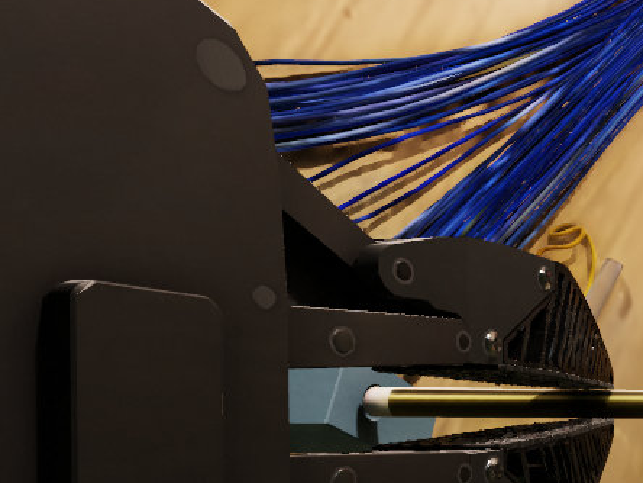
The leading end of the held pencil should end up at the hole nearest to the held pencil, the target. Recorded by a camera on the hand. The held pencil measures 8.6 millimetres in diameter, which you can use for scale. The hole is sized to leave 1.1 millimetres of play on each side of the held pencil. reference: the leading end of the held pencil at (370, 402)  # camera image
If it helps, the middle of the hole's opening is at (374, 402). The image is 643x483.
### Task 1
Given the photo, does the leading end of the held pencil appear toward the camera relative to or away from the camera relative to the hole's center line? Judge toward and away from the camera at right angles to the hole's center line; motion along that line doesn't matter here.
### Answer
Toward
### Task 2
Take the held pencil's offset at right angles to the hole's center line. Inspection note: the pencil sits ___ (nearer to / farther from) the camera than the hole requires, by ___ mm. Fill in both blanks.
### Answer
Nearer to, 5.2 mm
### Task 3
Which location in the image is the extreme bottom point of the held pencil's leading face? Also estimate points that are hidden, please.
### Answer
(370, 417)
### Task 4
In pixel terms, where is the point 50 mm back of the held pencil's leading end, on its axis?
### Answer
(553, 403)
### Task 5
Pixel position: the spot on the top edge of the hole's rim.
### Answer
(375, 383)
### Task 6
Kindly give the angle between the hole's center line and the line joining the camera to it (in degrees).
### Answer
59°
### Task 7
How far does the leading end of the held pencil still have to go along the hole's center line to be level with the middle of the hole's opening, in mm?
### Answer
2.0 mm
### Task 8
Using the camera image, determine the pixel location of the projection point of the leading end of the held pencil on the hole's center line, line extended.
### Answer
(382, 402)
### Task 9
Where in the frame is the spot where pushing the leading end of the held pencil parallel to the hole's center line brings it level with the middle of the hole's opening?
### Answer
(363, 401)
